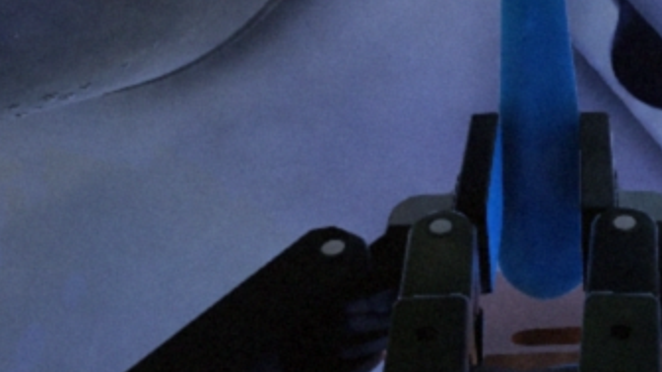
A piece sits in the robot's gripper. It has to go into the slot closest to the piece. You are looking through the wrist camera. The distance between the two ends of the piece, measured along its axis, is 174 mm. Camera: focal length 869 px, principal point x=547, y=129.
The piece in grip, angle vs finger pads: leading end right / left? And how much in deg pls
2° right
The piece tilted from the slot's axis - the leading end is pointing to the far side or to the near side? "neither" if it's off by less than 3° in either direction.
Far side
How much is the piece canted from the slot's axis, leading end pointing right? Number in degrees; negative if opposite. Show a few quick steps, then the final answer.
Leading end at x=546, y=299
50 mm back along its center line: x=537, y=95
If it were straight, that would be at x=532, y=92
The difference has a component of 4.6 px right
At about 4.39 px/mm, that's 4.6 / 4.39 = 1.0 mm
Its back end leans asin(1.0 / 50) = 1° that way, so its leading end points left
Final answer: -1
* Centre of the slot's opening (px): x=561, y=336
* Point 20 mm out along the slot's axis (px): x=556, y=256
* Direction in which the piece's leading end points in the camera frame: [0.04, 0.97, 0.24]
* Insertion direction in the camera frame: [0.06, 0.98, 0.17]
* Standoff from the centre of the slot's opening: 9.2 mm
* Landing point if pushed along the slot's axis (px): x=548, y=335
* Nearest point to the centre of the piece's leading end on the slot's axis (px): x=559, y=299
